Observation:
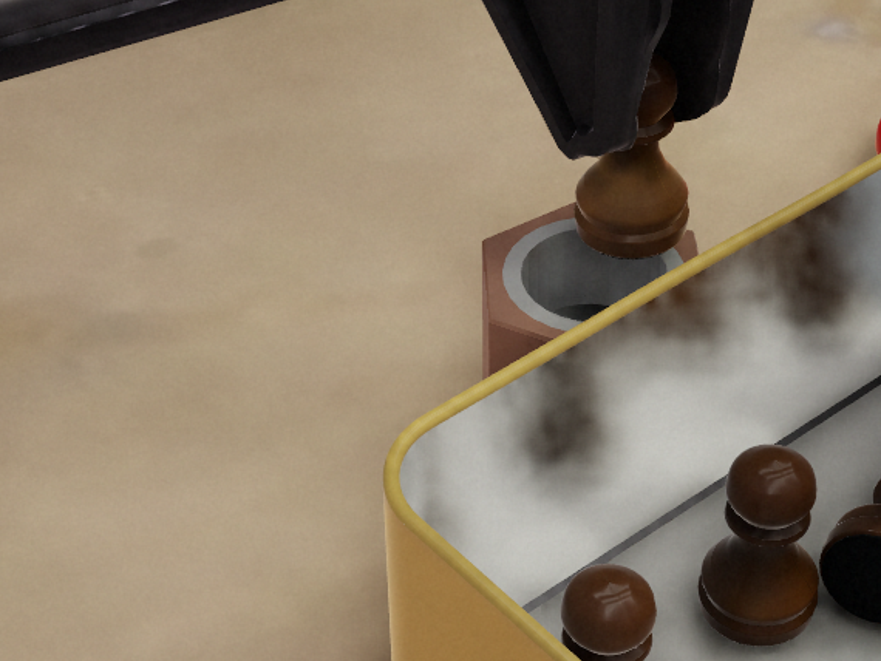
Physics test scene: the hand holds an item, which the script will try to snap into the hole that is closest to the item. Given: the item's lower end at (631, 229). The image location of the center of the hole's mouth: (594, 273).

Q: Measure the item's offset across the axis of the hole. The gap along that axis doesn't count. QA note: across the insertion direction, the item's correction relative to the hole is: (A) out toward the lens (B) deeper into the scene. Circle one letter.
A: A
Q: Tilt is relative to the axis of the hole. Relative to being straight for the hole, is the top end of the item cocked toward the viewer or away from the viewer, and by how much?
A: Away from the viewer, 3°
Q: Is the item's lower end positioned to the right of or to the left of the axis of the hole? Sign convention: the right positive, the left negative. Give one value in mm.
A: 4.9
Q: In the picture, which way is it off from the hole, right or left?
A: right
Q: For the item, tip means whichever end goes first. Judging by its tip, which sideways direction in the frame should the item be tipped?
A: Left
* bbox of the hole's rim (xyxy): [521, 228, 668, 321]
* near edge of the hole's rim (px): (591, 322)
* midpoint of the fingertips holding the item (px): (682, 122)
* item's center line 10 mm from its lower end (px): (632, 171)
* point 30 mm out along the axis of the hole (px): (601, 98)
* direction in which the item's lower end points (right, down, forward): [0.04, 0.77, 0.64]
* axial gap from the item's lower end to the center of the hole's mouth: 3.8 mm
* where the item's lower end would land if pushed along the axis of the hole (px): (629, 250)
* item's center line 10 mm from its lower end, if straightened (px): (634, 173)
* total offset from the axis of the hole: 7.5 mm
